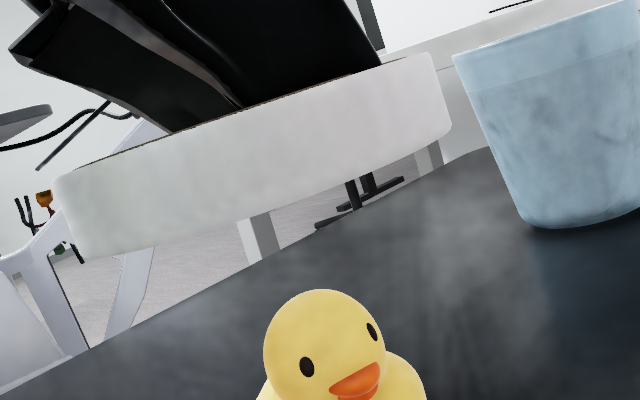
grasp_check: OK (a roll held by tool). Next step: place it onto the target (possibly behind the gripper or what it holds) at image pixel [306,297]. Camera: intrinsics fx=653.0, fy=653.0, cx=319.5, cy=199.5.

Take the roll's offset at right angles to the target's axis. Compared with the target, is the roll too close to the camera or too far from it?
Too far

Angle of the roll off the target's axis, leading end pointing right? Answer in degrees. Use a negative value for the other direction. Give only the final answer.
1

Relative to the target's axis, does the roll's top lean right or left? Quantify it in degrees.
Left, 1°
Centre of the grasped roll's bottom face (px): x=269, y=187
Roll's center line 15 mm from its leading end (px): x=248, y=127
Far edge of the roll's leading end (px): x=264, y=173
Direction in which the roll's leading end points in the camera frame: [0.32, 0.93, 0.15]
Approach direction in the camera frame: [0.31, 0.94, 0.15]
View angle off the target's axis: 74°
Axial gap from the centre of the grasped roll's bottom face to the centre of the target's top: 25.3 mm
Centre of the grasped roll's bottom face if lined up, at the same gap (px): x=270, y=192
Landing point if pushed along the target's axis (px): x=303, y=285
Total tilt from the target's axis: 1°
